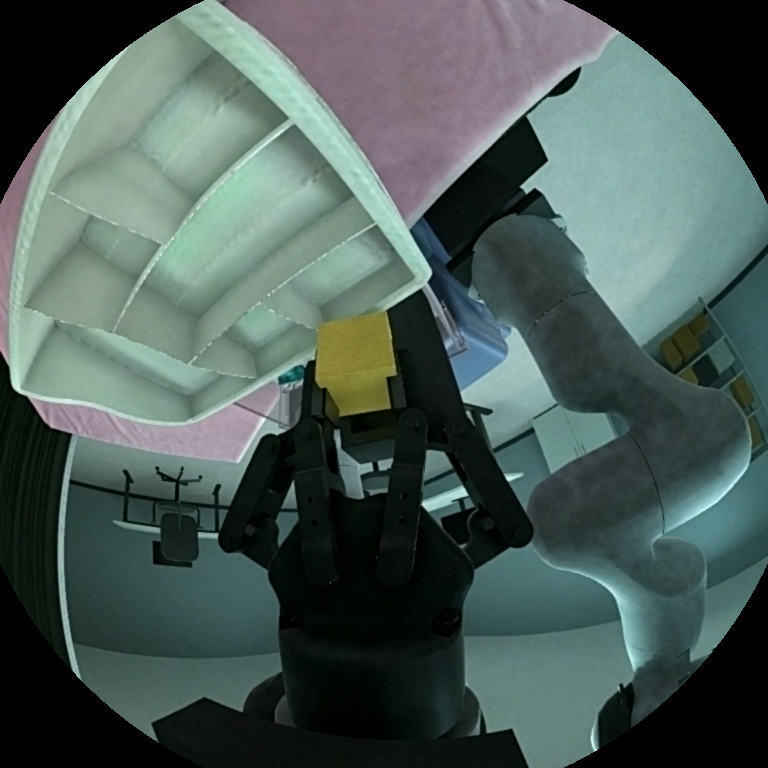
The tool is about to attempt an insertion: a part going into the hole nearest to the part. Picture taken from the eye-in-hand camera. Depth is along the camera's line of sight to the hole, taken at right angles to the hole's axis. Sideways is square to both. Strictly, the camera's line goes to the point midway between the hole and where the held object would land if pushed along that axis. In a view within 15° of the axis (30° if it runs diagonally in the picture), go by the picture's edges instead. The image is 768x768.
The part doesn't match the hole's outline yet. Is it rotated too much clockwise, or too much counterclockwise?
It's rotated too much clockwise.
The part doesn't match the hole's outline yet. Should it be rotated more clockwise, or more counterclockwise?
It should be rotated more counterclockwise.
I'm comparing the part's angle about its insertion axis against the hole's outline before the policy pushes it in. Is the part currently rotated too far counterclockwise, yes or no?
No.
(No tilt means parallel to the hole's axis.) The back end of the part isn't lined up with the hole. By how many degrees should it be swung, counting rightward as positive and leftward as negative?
-5°
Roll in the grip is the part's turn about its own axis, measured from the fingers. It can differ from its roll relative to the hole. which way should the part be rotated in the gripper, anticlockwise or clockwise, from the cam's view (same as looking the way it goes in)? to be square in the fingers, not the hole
clockwise
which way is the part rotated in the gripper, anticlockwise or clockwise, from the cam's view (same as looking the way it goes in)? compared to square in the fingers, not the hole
anticlockwise
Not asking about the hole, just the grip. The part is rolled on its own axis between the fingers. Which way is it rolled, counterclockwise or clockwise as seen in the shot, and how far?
Counterclockwise, 4°
